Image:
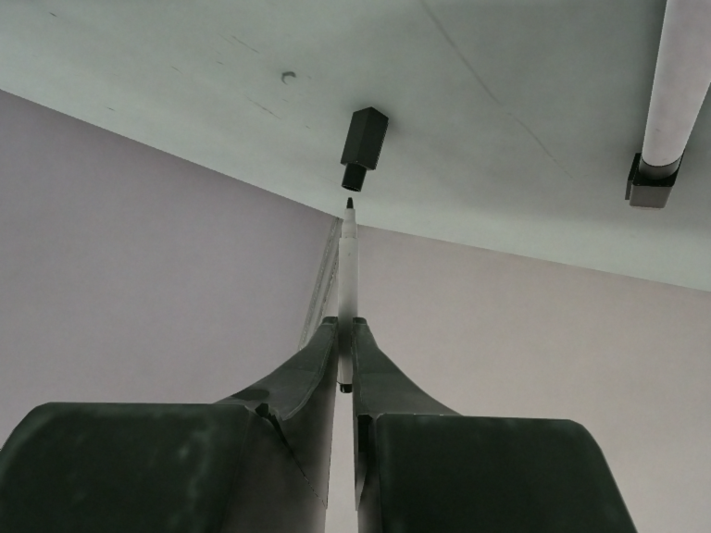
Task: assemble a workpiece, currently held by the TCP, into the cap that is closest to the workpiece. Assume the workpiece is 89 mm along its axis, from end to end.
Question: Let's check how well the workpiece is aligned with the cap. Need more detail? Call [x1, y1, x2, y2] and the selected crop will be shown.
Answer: [290, 160, 390, 260]
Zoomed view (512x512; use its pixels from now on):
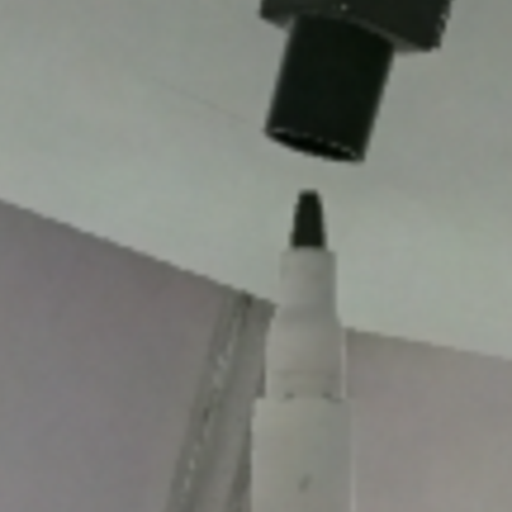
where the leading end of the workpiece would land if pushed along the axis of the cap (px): [319, 153]
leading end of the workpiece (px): [309, 191]
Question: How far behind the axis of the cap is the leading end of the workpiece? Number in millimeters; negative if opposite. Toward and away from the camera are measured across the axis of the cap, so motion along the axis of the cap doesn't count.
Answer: 2.3
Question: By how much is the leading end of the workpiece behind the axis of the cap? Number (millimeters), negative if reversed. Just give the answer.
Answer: 2.3
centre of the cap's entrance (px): [313, 146]
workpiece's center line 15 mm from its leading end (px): [306, 363]
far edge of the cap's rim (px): [311, 154]
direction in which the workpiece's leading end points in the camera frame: [0.02, -1.00, -0.06]
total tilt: 14°
